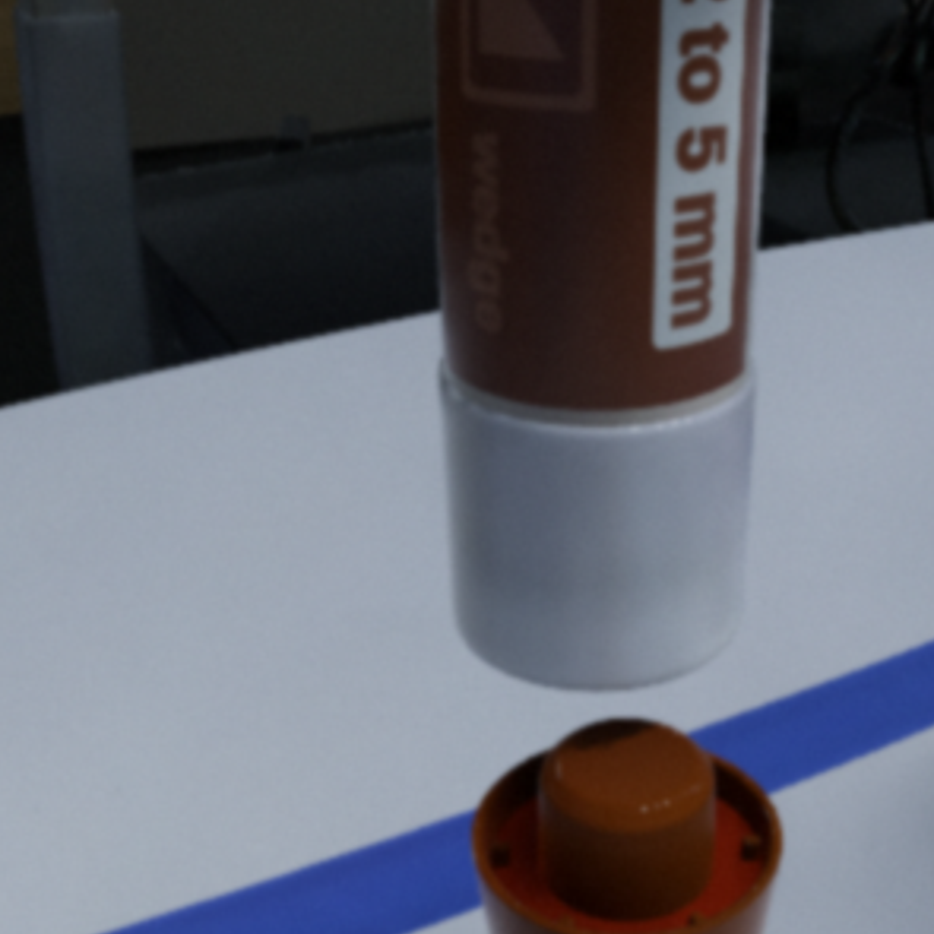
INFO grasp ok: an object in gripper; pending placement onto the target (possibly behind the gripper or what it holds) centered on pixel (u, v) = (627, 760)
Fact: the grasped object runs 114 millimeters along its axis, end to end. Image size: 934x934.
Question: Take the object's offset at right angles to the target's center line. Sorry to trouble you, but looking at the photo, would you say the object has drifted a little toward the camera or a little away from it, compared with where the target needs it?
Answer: away
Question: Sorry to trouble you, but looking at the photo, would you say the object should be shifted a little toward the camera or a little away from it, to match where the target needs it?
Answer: toward
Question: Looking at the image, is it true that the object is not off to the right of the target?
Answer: Yes
